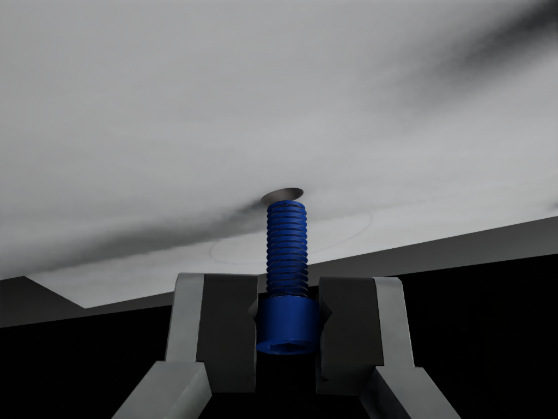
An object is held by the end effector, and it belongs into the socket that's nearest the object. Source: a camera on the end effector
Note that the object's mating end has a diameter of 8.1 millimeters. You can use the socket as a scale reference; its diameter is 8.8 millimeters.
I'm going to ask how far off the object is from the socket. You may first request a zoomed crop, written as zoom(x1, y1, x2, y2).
zoom(190, 160, 400, 370)
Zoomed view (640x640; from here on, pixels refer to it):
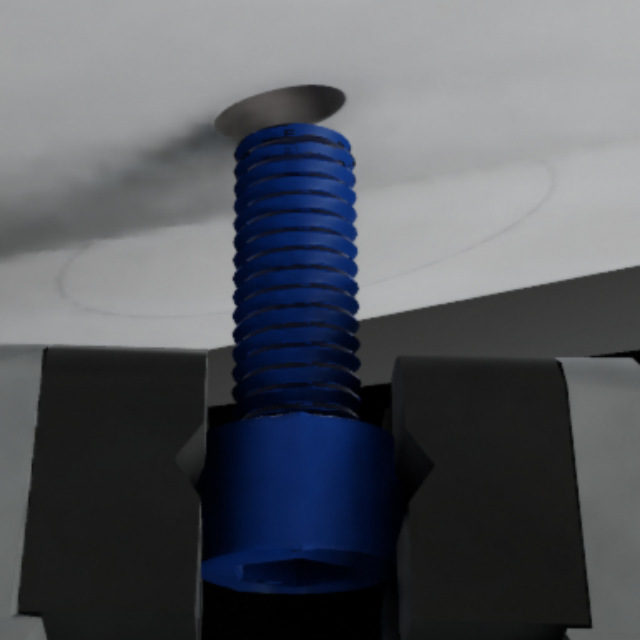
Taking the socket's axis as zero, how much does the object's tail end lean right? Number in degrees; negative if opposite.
-11
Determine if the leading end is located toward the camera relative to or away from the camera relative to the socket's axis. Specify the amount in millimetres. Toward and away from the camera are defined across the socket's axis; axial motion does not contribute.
Toward, 0.2 mm
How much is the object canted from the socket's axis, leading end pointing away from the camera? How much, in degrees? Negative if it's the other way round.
9
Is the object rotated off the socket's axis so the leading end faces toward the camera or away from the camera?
Away
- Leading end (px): (294, 151)
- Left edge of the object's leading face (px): (234, 154)
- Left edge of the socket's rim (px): (215, 128)
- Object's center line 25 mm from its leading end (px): (297, 519)
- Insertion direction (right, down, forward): [-0.21, -0.93, 0.32]
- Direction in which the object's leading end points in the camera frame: [0.00, -0.89, 0.45]
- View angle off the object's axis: 63 degrees
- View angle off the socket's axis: 70 degrees
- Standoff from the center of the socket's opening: 2.9 mm
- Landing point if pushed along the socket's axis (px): (285, 111)
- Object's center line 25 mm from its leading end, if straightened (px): (379, 519)
